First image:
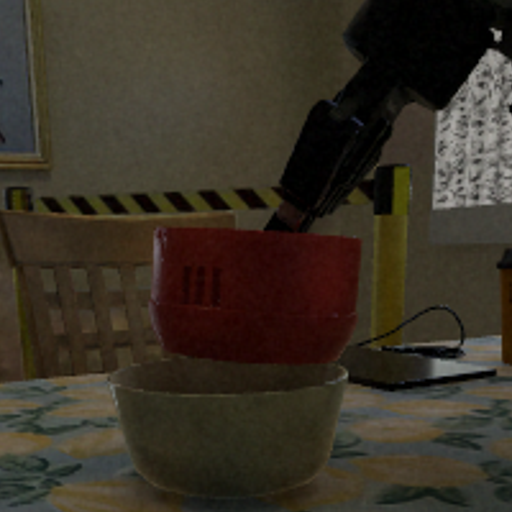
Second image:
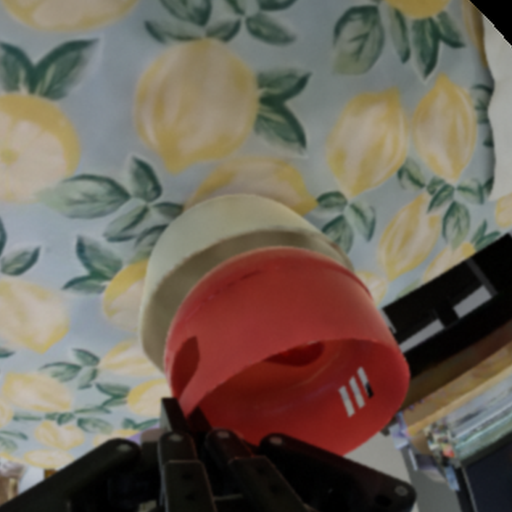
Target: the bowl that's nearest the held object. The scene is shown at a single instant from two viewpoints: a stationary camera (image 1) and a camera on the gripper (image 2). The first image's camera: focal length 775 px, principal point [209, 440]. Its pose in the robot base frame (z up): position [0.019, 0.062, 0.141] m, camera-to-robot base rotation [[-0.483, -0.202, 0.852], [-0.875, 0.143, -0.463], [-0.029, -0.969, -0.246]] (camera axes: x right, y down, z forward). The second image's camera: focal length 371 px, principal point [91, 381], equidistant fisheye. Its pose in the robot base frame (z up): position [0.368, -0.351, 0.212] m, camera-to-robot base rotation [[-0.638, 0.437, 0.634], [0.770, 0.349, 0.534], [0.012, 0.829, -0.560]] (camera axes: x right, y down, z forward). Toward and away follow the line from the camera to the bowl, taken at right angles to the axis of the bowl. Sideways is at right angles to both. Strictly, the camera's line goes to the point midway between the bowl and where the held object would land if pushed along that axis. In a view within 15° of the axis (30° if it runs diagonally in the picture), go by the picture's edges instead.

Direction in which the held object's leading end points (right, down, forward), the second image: [0.04, -0.78, 0.62]
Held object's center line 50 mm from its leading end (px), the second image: [289, 394]
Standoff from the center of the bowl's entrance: 12.2 mm
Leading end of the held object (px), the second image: [263, 324]
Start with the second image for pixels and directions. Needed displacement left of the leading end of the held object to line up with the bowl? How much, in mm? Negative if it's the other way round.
5.5
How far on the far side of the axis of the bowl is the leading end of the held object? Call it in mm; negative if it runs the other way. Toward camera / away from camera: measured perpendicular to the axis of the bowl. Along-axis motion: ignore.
-12.3
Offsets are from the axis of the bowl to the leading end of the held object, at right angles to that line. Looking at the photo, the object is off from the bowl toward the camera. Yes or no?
Yes
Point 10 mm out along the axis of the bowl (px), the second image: [258, 337]
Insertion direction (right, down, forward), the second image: [-0.01, -0.83, 0.56]
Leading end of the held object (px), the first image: [248, 352]
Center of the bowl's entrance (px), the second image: [254, 324]
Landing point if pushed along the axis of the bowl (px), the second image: [257, 309]
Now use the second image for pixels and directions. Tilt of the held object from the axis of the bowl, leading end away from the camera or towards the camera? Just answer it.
Away
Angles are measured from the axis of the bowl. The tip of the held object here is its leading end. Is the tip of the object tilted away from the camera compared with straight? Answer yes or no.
yes
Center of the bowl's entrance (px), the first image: [227, 372]
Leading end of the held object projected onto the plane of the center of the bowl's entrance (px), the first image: [249, 372]
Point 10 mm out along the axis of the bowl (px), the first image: [226, 356]
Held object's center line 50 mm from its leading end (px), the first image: [255, 267]
